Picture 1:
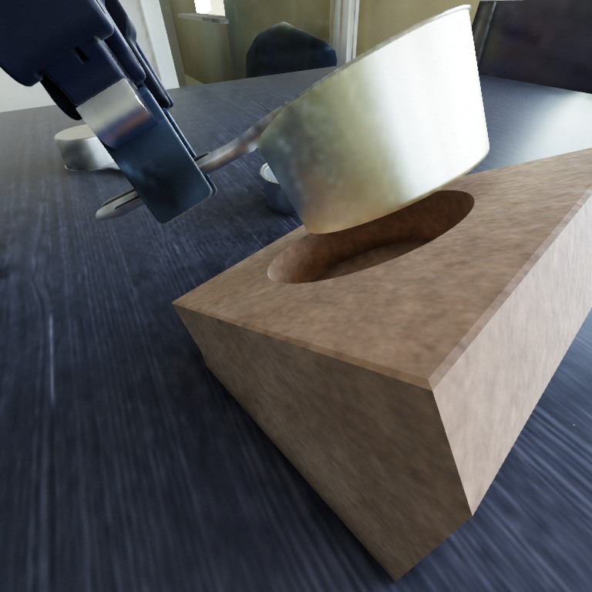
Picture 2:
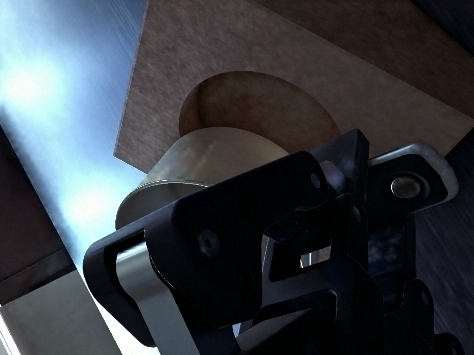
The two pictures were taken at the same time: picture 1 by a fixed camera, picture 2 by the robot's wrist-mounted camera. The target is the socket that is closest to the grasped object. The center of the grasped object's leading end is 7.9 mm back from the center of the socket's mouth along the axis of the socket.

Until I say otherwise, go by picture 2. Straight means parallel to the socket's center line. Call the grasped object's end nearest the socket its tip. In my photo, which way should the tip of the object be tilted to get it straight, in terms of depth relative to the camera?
Toward the camera

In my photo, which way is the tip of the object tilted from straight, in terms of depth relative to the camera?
Away from the camera

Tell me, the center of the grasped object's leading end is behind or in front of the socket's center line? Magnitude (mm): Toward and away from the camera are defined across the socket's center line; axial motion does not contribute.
Behind, 24.1 mm

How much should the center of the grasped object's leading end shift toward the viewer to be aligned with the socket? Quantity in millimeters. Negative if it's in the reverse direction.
24.1

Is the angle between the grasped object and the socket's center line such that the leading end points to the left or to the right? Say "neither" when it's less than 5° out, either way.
neither

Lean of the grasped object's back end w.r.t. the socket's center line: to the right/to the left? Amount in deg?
Right, 3°
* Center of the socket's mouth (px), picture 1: [360, 232]
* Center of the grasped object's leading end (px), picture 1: [389, 191]
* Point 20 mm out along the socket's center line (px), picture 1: [344, 184]
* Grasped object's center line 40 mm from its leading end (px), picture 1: [353, 97]
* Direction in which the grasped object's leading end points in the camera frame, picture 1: [0.45, 0.83, 0.33]
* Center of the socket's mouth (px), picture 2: [258, 149]
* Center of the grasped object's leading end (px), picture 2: [237, 190]
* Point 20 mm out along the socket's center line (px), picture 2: [243, 176]
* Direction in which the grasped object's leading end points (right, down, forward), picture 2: [0.30, -0.63, 0.72]
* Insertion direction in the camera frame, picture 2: [0.36, -0.64, 0.68]
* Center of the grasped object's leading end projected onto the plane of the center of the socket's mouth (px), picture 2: [242, 180]
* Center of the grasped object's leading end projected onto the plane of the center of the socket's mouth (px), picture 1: [394, 209]
